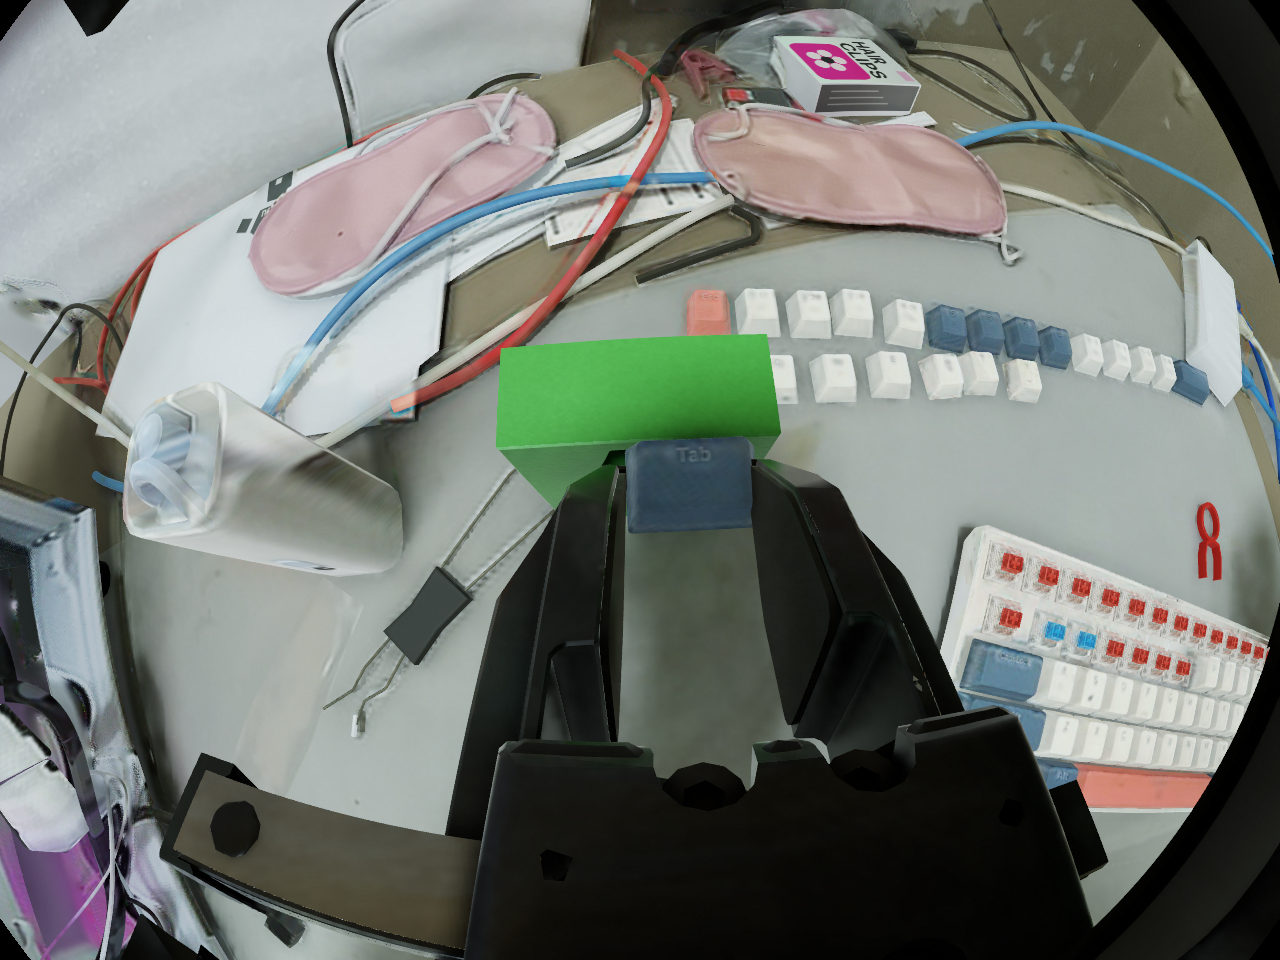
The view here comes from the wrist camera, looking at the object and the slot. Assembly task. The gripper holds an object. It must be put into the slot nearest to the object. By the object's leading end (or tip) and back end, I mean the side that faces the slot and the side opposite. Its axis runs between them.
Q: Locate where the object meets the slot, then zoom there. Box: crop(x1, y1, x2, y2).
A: crop(520, 320, 900, 700)
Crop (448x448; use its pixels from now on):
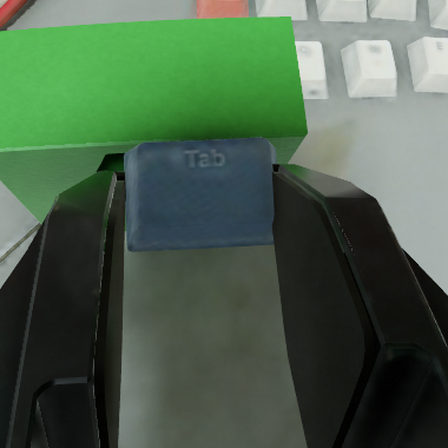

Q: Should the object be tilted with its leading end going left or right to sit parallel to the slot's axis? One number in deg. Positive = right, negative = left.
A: 0

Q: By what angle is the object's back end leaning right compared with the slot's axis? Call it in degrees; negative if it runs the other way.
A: 0

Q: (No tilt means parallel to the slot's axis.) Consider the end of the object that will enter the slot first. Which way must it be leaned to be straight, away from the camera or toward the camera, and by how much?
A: Away from the camera, 4°

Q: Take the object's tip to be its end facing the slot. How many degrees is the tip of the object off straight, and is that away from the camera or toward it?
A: 4°, toward the camera

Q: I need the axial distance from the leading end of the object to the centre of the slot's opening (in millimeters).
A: 1 mm

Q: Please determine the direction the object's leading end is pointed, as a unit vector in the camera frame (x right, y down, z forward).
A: [-0.04, -0.98, 0.19]

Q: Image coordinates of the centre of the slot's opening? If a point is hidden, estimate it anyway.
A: x=171, y=160

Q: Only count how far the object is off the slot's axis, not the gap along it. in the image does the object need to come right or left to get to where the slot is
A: left

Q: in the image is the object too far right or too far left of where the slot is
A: too far right

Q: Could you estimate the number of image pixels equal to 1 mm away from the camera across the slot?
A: 1.5

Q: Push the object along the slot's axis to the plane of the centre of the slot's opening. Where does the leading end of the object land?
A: x=201, y=135

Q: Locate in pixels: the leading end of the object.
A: x=201, y=142

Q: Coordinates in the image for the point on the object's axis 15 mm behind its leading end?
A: x=206, y=227

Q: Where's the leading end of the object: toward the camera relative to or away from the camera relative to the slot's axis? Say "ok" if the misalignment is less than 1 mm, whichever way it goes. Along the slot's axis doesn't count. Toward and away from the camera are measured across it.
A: Toward
